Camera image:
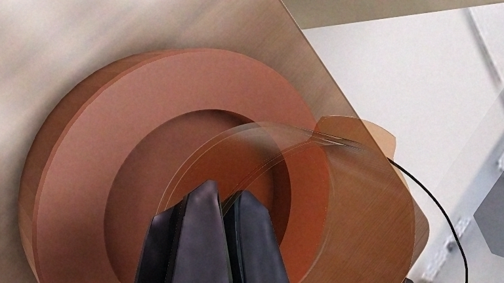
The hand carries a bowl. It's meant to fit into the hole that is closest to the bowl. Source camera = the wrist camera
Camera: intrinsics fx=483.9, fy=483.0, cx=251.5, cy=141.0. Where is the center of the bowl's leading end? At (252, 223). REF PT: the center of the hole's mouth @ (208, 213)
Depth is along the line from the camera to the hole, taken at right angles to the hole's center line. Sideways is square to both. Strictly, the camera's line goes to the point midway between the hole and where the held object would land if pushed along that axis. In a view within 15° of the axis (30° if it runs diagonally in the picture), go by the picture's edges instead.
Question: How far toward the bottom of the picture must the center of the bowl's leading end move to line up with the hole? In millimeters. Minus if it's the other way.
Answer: +4.3
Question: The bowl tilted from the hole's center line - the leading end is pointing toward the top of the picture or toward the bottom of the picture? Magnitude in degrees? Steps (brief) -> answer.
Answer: Leading end at (252, 223)
30 mm back along its center line: (298, 258)
If it were straight, that would be at (303, 249)
The difference has a component of 9.9 px toward the bottom of the picture
At about 3.14 px/mm, that's 9.9 / 3.14 = 3.2 mm
Its rear end leans asin(3.2 / 30) = 6° that way, so its leading end points toward the top of the picture
Answer: 6 degrees up
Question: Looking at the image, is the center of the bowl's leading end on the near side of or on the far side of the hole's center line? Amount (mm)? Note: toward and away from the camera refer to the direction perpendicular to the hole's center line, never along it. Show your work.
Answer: Leading end at (252, 223), hole at (208, 213)
Gap along the axis ≈ 21.0 mm
Pushed straight in, it lands at (224, 209)
Its miss has a component of 12.5 px to the far side
Scale that way ≈ 2.06 px/mm
Offset = 12.5 / 2.06 = 6.1 mm
Answer: 6.1 mm to the far side
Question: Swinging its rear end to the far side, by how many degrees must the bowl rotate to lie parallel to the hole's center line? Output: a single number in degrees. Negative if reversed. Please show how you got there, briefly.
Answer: Leading end at (252, 223)
30 mm back along its center line: (298, 258)
If it were straight, that would be at (303, 249)
The difference has a component of 0.2 px to the near side
At about 2.26 px/mm, that's 0.2 / 2.26 = 0.1 mm
Its rear end leans asin(0.1 / 30) = 0° that way
Answer: 0
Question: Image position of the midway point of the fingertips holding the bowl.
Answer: (210, 201)
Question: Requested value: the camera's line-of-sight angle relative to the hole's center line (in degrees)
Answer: 33
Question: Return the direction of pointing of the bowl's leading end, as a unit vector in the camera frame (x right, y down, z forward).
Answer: [-0.49, -0.23, 0.84]
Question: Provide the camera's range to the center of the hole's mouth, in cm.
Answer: 19.7 cm
